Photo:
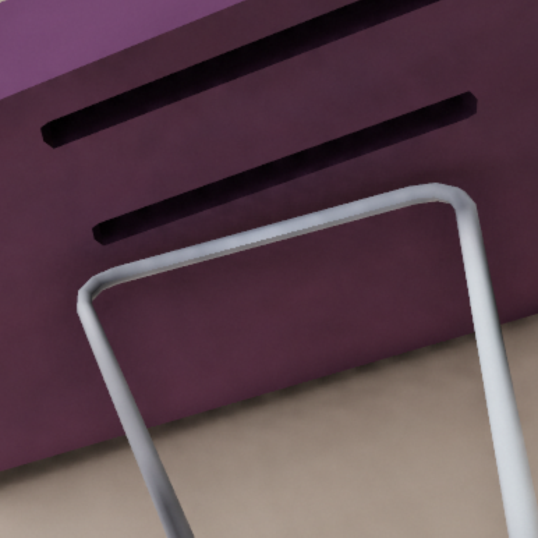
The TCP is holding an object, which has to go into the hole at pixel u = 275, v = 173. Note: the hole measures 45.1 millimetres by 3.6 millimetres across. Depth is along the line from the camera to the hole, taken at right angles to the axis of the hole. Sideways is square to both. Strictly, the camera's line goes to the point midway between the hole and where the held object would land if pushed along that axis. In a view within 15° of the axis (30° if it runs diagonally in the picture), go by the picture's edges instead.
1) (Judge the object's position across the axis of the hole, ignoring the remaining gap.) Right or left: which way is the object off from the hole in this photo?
It's off to the left.

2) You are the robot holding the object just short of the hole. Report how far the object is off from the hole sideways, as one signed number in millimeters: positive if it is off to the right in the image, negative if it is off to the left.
-5.1 mm

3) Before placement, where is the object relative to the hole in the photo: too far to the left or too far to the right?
It's too far to the left.

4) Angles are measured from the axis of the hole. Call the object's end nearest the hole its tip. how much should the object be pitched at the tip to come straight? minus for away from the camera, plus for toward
+12°

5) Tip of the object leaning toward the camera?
No

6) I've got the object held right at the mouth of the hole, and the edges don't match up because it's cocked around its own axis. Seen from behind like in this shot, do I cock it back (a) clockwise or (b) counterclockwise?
b

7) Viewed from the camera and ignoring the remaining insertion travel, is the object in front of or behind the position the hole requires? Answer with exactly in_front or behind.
behind
